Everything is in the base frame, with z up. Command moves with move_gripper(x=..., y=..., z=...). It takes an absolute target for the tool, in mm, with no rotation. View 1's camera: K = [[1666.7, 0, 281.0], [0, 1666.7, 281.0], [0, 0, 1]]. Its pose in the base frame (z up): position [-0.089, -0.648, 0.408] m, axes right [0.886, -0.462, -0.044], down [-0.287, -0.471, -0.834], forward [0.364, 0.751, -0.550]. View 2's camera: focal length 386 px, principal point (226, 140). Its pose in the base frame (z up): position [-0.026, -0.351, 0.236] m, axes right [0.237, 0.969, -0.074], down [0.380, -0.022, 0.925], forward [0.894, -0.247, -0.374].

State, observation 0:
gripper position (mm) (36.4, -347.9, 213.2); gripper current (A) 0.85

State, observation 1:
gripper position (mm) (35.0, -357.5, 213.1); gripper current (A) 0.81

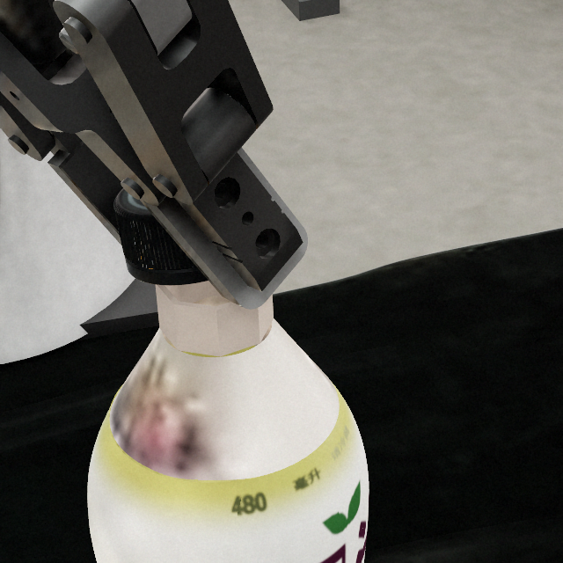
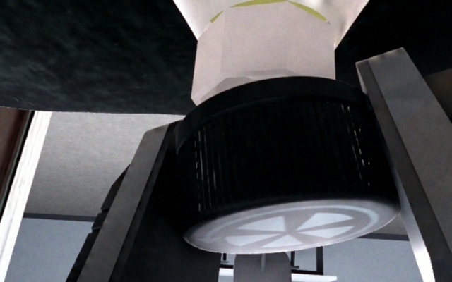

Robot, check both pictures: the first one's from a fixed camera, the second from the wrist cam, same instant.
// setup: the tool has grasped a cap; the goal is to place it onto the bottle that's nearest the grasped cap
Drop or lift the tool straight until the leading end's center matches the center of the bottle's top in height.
move_gripper(x=35.0, y=-357.5, z=206.8)
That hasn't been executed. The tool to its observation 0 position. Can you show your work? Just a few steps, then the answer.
Now at (35.0, -357.5, 213.1)
Move by (1.4, 9.6, 0.1)
x: 35.0 + 1.4 = 36.4
y: -357.5 + 9.6 = -347.9
z: 213.1 + 0.1 = 213.2
Final answer: move_gripper(x=36.4, y=-347.9, z=213.2)
